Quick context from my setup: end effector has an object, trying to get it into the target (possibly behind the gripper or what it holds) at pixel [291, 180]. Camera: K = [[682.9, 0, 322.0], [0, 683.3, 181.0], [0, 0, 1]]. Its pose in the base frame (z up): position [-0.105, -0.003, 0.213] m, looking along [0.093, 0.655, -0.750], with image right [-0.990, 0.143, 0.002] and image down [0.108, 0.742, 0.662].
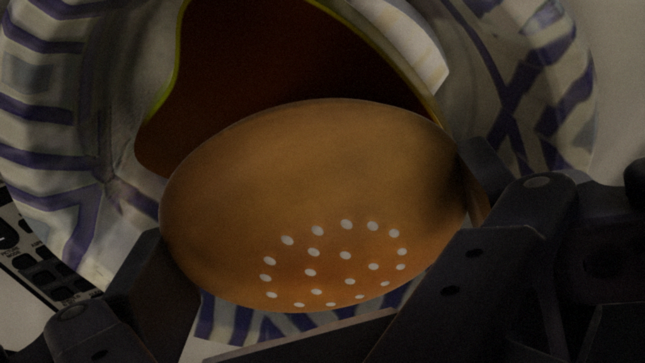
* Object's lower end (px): (315,196)
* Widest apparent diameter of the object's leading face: 283 px
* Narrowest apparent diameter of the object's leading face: 175 px
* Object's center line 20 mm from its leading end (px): (328,265)
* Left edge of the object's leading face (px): (171,211)
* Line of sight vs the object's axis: 52°
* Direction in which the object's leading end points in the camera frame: [-0.16, -0.76, 0.63]
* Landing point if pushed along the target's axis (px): (315,173)
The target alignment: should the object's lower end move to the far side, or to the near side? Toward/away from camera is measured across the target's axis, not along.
Far side
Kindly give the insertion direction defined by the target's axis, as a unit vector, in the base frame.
[0.00, 0.00, -1.00]
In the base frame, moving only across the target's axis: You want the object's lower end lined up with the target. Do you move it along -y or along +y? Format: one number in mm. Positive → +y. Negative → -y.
+1
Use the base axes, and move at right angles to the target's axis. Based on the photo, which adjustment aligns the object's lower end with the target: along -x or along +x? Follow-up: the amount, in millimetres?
+x, 6 mm
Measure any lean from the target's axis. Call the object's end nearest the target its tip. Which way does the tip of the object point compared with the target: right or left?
Left
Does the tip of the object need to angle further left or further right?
Further right
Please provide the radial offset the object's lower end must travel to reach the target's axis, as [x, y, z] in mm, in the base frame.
[6.2, 1.2, 0.0]
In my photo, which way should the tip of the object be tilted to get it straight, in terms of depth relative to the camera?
Away from the camera
